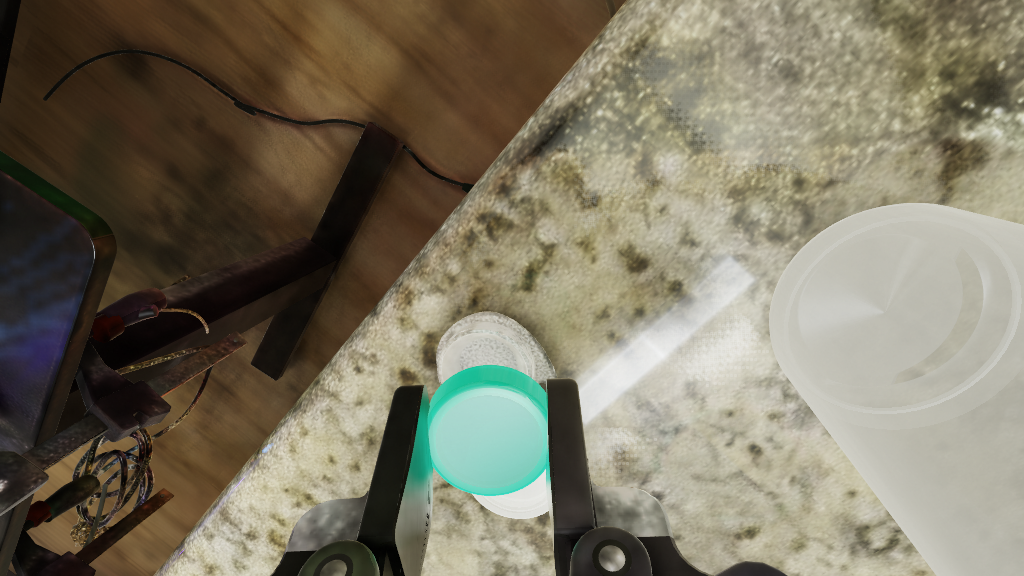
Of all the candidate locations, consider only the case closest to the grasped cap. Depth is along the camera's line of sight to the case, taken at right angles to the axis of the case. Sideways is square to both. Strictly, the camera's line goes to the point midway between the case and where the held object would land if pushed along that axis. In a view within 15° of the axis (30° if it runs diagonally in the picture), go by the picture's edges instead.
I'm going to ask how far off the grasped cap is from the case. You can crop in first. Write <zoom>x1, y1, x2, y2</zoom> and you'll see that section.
<zoom>350, 210, 640, 500</zoom>
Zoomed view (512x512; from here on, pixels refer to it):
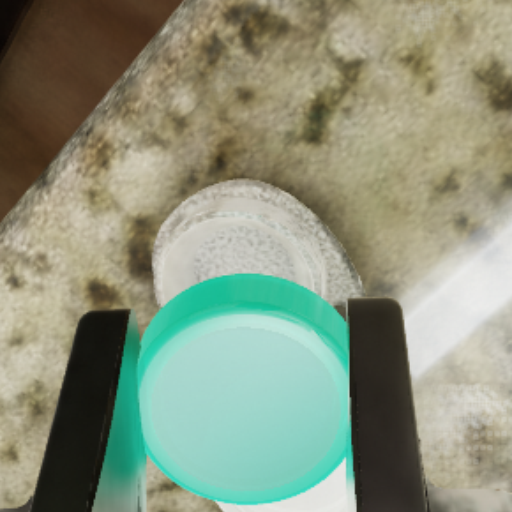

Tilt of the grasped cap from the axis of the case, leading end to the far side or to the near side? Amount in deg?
far side, 4°

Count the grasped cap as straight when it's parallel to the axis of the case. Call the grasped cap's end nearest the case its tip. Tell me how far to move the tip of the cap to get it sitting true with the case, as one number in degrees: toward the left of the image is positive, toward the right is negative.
-8°
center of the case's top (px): (237, 289)
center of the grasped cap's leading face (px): (249, 375)
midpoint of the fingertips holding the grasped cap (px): (246, 357)
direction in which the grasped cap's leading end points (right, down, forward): [0.01, -0.30, 0.96]
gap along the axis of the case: 22.4 mm
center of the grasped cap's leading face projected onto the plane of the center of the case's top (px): (277, 298)
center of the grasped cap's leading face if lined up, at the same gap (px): (202, 364)
